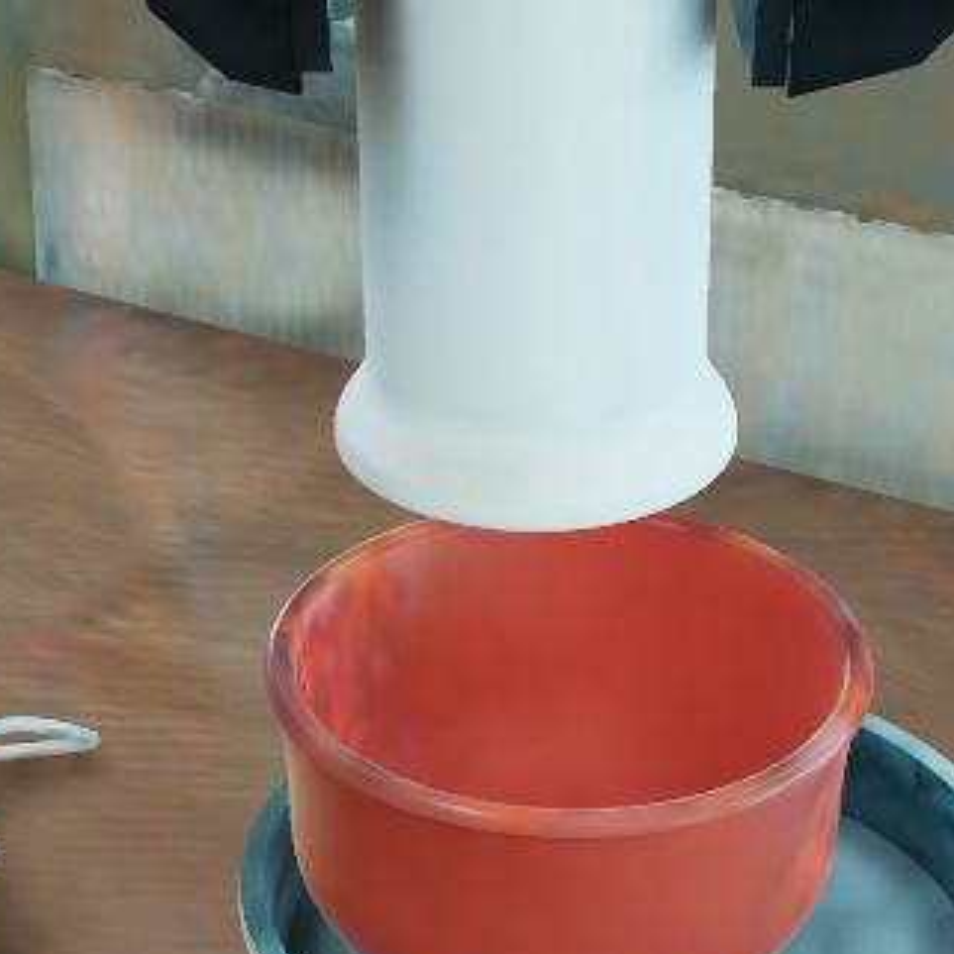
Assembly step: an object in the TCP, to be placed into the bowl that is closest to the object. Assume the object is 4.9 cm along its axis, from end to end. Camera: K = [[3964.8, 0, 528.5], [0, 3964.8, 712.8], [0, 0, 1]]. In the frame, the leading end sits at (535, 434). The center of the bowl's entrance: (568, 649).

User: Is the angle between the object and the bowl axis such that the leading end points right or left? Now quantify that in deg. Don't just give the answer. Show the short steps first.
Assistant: Leading end at (535, 434)
30 mm back along its center line: (535, 51)
If it were straight, that would be at (543, 53)
The difference has a component of 8.3 px left
At about 14.48 px/mm, that's 8.3 / 14.48 = 0.6 mm
Its rear end leans asin(0.6 / 30) = 1° that way, so its leading end points right
So: 1° right
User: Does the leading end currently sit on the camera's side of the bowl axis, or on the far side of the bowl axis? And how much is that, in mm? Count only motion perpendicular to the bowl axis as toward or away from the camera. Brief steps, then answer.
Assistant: Leading end at (535, 434), bowl at (568, 649)
Gap along the axis ≈ 21.6 mm
Pushed straight in, it lands at (530, 683)
Its miss has a component of 34.9 px towards the camera
Scale that way ≈ 6.96 px/mm
Offset = 34.9 / 6.96 = 5.0 mm
So: 5.0 mm to the camera's side
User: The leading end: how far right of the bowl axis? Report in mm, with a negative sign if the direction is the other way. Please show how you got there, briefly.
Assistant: Leading end at (535, 434), bowl at (568, 649)
Gap along the axis ≈ 21.6 mm
Pushed straight in, it lands at (530, 683)
Its miss has a component of 36.4 px left
Scale that way ≈ 13.05 px/mm
Offset = 36.4 / 13.05 = 2.8 mm
So: -2.8
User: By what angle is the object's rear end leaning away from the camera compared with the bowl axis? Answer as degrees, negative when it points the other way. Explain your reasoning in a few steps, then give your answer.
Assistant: If it were straight, the object would be seen about 61° from end-on
It's seen about 62° from end-on
Its rear end leans 62 - 61 = 1° away from the camera, so its leading end points towards the camera
So: 1
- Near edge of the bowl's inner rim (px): (565, 805)
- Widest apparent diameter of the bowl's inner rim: 550 px
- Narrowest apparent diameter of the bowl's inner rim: 291 px
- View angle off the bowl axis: 58°
